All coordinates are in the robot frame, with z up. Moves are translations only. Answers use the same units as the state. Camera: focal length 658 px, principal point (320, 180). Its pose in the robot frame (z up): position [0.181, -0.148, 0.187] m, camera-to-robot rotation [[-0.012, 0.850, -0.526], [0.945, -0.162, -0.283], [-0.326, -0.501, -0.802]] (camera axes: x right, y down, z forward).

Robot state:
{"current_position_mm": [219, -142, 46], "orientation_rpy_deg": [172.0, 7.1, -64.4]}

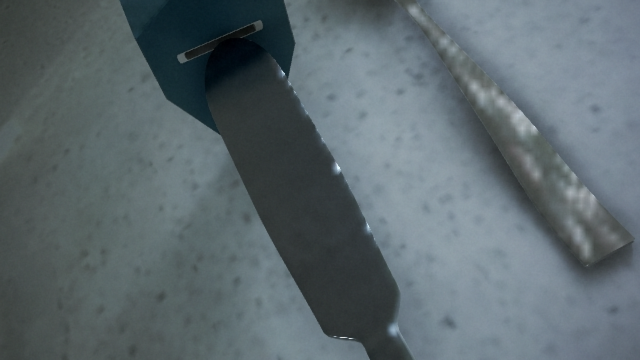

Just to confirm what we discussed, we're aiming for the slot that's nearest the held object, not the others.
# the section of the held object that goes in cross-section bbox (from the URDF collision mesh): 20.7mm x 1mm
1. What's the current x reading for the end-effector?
219
